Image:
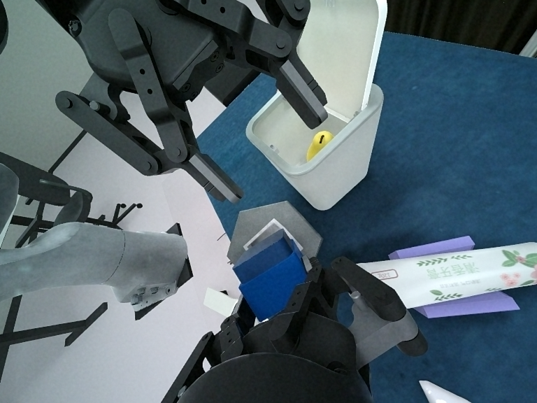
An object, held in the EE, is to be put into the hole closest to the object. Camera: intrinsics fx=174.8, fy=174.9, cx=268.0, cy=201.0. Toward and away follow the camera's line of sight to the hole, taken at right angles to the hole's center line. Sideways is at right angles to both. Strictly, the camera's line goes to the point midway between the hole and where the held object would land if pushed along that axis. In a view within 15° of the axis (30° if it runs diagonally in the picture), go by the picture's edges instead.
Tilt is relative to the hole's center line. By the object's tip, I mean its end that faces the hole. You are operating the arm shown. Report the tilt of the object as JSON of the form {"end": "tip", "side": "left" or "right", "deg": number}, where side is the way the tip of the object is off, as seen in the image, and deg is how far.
{"end": "tip", "side": "left", "deg": 4}
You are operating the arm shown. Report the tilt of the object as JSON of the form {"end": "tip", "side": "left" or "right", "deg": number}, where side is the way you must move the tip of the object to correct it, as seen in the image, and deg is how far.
{"end": "tip", "side": "right", "deg": 4}
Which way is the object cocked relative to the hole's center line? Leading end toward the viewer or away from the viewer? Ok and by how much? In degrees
Away, 3°
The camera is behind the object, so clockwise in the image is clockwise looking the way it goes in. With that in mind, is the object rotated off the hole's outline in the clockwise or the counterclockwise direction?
It's rotated off in the clockwise direction.
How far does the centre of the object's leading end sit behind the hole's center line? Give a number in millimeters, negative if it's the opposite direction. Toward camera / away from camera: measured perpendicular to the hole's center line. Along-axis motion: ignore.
-11.2
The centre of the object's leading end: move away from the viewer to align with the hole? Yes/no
Yes
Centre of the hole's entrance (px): (271, 248)
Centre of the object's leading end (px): (275, 258)
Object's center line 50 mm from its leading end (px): (273, 274)
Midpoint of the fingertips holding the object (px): (279, 282)
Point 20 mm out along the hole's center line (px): (269, 251)
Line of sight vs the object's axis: 19°
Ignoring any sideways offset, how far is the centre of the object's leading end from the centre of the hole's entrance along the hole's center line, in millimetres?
Unclear at this size: probably 59 to 90 mm. A closer look would settle it.
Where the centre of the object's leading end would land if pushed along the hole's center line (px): (280, 244)
